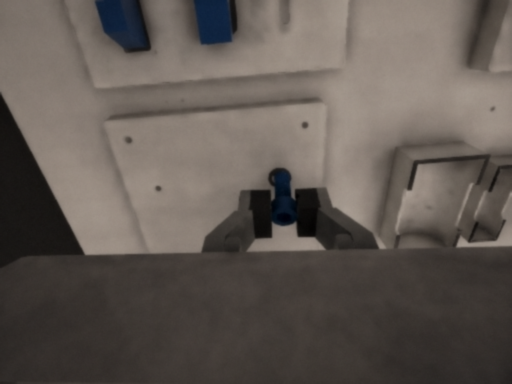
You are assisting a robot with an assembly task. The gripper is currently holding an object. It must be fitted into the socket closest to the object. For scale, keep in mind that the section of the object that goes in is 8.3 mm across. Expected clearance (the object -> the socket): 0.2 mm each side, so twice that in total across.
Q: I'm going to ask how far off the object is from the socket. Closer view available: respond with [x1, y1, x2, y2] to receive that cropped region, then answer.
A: [230, 140, 330, 240]
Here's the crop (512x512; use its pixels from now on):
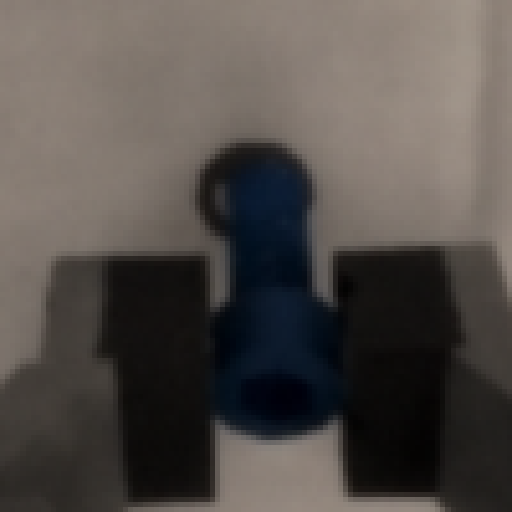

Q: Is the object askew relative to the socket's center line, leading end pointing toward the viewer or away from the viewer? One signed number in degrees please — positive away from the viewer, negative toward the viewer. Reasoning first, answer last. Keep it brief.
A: If it were straight, the object would be seen about 28° from end-on
It's seen about 41° from end-on
Its rear end leans 41 - 28 = 13° away from the viewer, so its leading end points toward the viewer
=> -13

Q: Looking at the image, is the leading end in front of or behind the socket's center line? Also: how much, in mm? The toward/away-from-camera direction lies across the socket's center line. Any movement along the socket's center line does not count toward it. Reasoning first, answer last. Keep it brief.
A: Leading end at [265, 186], socket at [254, 194]
Gap along the axis ≈ 5.5 mm
Pushed straight in, it lands at [259, 164]
Its miss has a component of 28.5 px toward the viewer
Scale that way ≈ 8.17 px/mm
Offset = 28.5 / 8.17 = 3.5 mm
=> in front, 3.5 mm

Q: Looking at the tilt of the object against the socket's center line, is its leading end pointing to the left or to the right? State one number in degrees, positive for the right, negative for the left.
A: 7

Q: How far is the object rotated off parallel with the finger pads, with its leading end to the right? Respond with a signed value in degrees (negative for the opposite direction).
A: 1

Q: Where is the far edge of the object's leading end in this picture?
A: [273, 215]

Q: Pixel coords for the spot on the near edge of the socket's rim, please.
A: [246, 159]

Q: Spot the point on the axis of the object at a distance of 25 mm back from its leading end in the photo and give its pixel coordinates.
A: [274, 366]

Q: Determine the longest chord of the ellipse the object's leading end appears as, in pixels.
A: 79 px

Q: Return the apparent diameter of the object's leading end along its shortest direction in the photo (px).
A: 59 px

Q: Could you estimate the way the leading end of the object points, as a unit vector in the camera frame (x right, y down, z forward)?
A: [0.03, -0.70, 0.71]

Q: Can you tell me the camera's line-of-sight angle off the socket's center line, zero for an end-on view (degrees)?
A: 28°

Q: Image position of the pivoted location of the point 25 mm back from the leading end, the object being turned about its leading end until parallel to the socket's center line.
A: [296, 312]
